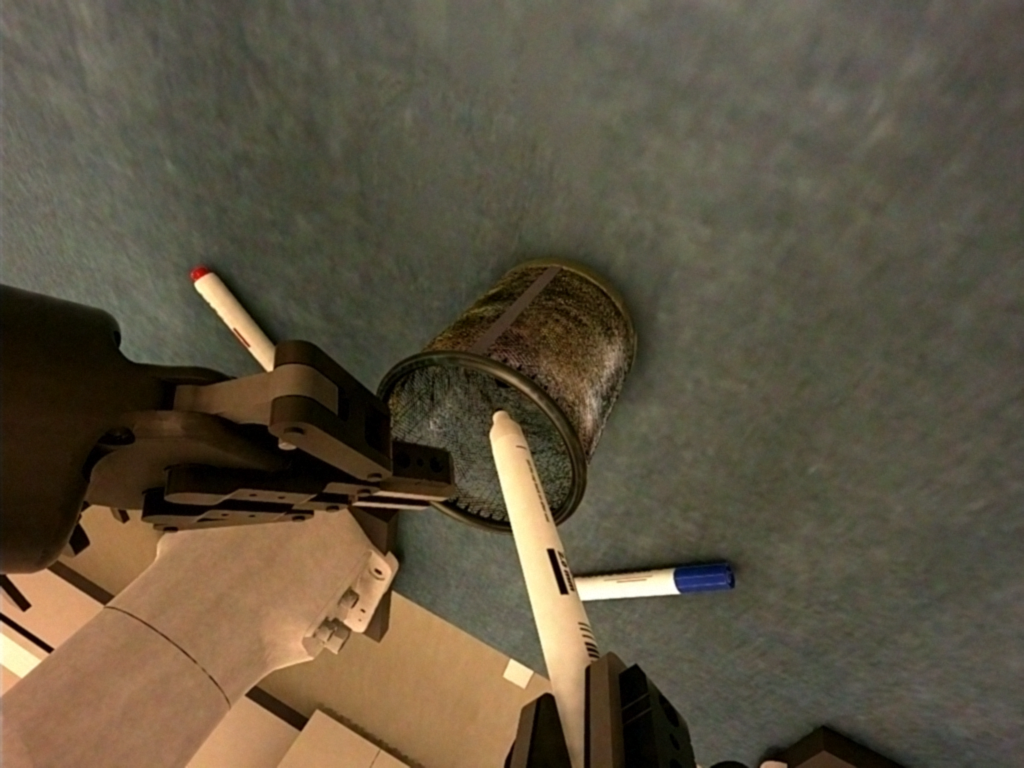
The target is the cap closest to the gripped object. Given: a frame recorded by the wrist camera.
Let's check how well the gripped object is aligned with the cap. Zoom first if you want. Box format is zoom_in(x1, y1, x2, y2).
zoom_in(430, 310, 580, 460)
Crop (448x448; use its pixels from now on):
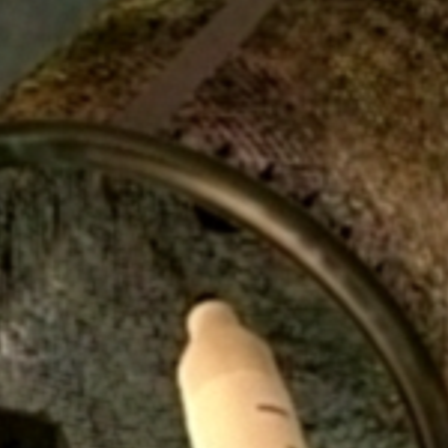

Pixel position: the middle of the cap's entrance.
(232,201)

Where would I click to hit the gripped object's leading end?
(204,295)

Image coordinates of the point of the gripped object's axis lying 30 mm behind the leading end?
(244,429)

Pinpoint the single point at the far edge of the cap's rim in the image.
(240,231)

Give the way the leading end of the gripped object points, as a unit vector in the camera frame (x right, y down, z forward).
[-0.19, -0.54, 0.82]

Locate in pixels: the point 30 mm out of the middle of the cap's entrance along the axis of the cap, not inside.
(266,311)

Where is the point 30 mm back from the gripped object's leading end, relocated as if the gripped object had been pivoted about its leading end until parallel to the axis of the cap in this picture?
(241,434)

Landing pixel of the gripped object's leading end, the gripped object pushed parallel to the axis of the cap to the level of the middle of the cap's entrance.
(170,168)

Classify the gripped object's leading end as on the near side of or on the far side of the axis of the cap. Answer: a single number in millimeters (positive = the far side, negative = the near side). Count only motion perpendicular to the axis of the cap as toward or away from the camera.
-9.6

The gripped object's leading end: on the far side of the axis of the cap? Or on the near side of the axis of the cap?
near side

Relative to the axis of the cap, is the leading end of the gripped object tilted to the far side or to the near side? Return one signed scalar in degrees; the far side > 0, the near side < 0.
1

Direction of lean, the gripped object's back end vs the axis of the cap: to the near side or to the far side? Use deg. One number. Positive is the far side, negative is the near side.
-1

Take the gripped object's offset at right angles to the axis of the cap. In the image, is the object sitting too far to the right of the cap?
No

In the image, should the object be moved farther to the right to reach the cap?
Yes

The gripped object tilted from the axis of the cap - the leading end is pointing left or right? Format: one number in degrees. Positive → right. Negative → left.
-1

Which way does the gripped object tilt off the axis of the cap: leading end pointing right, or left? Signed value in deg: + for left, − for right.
1

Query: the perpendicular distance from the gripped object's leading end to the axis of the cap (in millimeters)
12.6 mm
